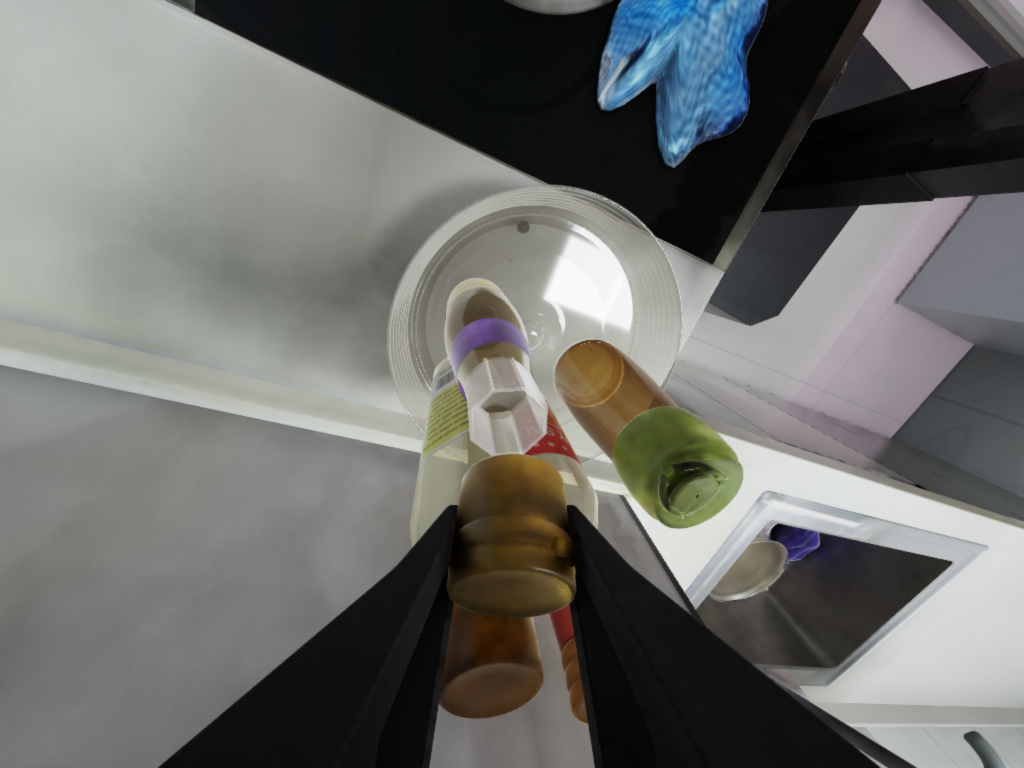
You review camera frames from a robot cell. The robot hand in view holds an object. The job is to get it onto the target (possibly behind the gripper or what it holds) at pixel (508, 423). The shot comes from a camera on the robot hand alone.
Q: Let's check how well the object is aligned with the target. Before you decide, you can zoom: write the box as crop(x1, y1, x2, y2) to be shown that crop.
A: crop(320, 310, 640, 630)
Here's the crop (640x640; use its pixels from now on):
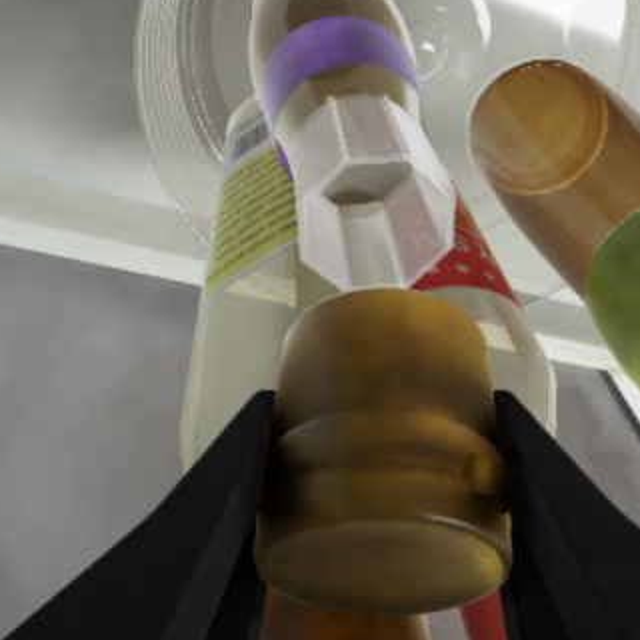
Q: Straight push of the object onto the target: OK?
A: No. Swing the object's tail end 12° to the right and 12° nearer to the camera, pivoting on its leading end. Shift the object 4 mm to the right and 18 mm nearer to the camera. Then guide it straight on.
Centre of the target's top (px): (377, 227)
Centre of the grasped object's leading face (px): (385, 352)
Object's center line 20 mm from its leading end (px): (383, 471)
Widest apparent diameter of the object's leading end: 204 px
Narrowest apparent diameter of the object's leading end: 123 px
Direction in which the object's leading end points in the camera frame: [0.01, -0.61, 0.79]
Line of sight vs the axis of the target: 32°
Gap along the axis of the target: 10 mm
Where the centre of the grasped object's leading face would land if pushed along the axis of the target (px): (377, 314)
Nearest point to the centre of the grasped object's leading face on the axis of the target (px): (387, 260)
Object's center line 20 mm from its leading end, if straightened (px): (407, 449)
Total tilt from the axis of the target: 17°
